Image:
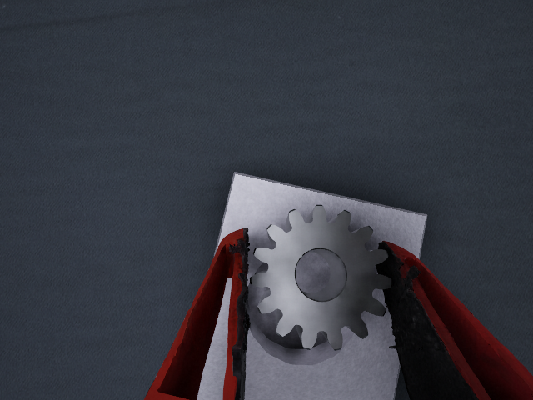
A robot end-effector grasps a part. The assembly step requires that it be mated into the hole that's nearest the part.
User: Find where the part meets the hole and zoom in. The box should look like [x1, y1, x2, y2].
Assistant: [130, 80, 450, 400]
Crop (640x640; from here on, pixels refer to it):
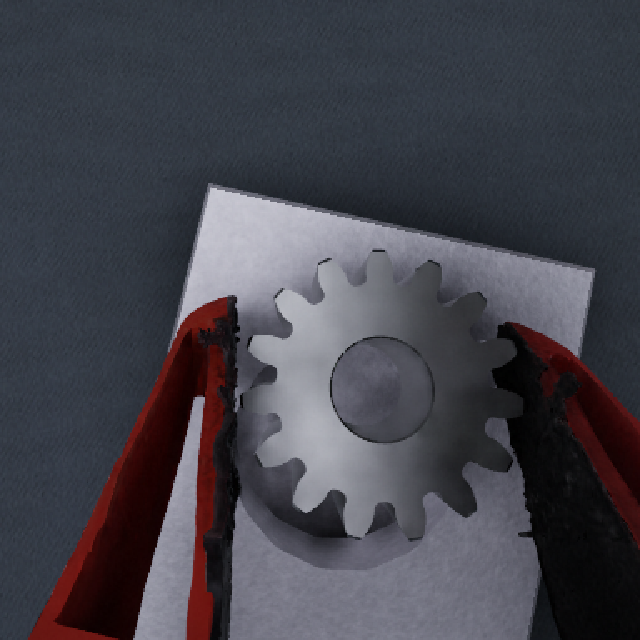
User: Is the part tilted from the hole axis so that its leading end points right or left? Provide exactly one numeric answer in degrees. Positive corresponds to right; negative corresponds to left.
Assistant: 0
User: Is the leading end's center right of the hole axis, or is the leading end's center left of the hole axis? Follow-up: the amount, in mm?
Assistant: right, 2.7 mm
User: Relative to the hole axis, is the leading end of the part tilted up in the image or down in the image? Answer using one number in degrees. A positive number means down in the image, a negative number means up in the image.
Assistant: 7
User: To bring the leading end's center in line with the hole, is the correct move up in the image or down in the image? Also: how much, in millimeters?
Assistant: down, 13.7 mm
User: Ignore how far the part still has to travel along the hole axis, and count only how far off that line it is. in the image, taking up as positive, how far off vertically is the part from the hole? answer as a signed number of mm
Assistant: +13.7 mm
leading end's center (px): (361, 384)
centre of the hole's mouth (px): (344, 450)
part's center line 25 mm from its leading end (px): (381, 388)
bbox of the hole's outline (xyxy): [231, 334, 459, 569]
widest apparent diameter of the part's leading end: 230 px
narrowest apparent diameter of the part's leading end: 220 px
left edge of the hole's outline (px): (229, 450)
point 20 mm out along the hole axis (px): (357, 482)
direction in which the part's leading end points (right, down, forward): [0.02, 0.21, 0.98]
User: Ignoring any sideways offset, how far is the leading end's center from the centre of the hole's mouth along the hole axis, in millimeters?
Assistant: Unclear when looking along the axis: about 1 to 15 mm. A side view would help.
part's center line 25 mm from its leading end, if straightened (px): (382, 409)
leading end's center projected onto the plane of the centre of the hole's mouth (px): (357, 380)
